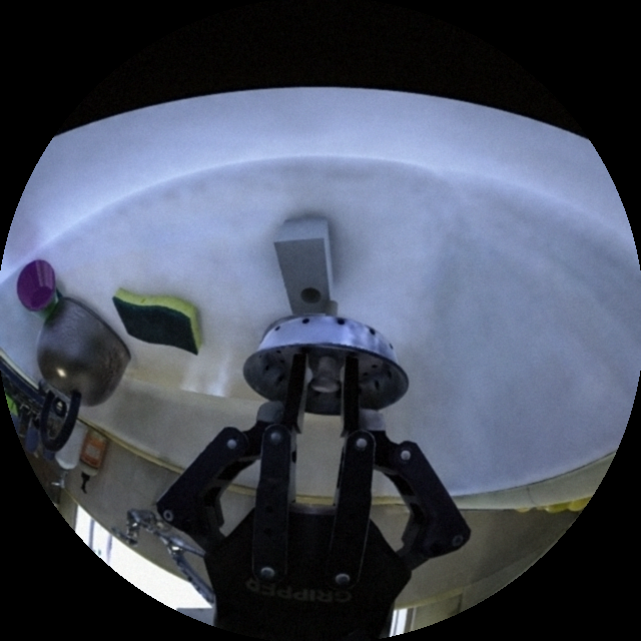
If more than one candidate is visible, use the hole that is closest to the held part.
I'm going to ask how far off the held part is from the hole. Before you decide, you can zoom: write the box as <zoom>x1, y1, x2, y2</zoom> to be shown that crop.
<zoom>280, 260, 390, 370</zoom>
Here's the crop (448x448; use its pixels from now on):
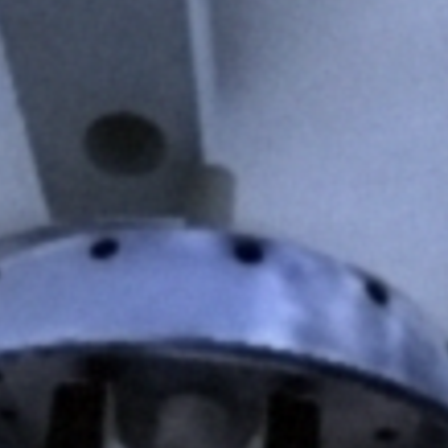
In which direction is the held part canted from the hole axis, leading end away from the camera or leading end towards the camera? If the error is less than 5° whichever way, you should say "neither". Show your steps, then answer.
If it were straight, the held part would be seen about 43° from end-on
It's seen about 44° from end-on
Its rear end leans 44 - 43 = 1° away from the camera, so its leading end points towards the camera
=> neither
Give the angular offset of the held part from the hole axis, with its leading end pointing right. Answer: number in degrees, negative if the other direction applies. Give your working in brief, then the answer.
Leading end at (214, 177)
30 mm back along its center line: (200, 327)
If it were straight, that would be at (208, 325)
The difference has a component of 7.2 px left
At about 7.19 px/mm, that's 7.2 / 7.19 = 1.0 mm
Its rear end leans asin(1.0 / 30) = 2° that way, so its leading end points right
=> +2
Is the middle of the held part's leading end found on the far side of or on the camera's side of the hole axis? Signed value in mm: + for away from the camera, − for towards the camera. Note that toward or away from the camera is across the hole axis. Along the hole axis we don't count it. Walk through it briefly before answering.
Leading end at (214, 177), hole at (125, 145)
Gap along the axis ≈ 2.3 mm
Pushed straight in, it lands at (214, 167)
Its miss has a component of 14.1 px away from the camera
Scale that way ≈ 4.62 px/mm
Offset = 14.1 / 4.62 = 3.1 mm
=> +3.1
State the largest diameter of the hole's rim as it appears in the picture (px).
85 px
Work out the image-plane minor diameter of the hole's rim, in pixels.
63 px
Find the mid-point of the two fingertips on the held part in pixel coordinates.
(189, 428)
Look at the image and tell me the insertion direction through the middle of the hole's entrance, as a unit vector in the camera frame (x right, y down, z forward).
[0.07, -0.73, 0.68]
